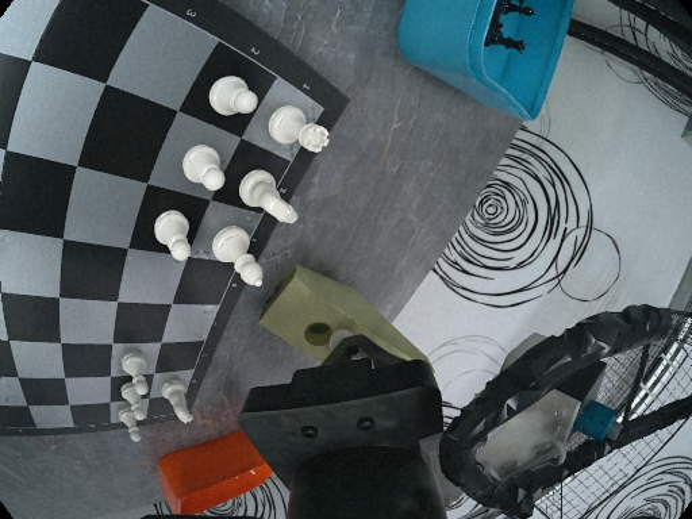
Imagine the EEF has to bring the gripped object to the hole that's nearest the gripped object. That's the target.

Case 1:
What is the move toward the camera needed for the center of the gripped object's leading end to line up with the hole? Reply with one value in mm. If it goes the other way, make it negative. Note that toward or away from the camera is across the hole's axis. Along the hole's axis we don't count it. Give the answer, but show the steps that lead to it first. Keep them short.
Leading end at (340, 340), hole at (318, 334)
Gap along the axis ≈ 6.4 mm
Pushed straight in, it lands at (339, 335)
Its miss has a component of 1.9 px away from the camera
Scale that way ≈ 1.13 px/mm
Offset = 1.9 / 1.13 = 1.7 mm
=> 1.7

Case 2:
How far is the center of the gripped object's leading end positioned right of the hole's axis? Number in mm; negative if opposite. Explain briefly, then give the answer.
Leading end at (340, 340), hole at (318, 334)
Gap along the axis ≈ 6.4 mm
Pushed straight in, it lands at (339, 335)
Its miss has a component of 20.9 px right
Scale that way ≈ 1.36 px/mm
Offset = 20.9 / 1.36 = 15.4 mm
=> 15.4

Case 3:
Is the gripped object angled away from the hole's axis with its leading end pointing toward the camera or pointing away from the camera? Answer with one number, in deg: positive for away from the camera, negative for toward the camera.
10

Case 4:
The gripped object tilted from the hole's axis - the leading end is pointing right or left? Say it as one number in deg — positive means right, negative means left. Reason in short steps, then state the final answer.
Leading end at (340, 340)
20 mm back along its center line: (354, 350)
If it were straight, that would be at (342, 357)
The difference has a component of 13.1 px right
At about 1.52 px/mm, that's 13.1 / 1.52 = 8.6 mm
Its rear end leans asin(8.6 / 20) = 25° that way, so its leading end points left
=> -25
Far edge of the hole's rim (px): (319, 346)
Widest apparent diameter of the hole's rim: 29 px
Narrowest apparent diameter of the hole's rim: 24 px
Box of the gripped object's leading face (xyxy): [328, 328, 350, 351]
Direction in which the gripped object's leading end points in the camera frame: [-0.50, -0.12, 0.86]
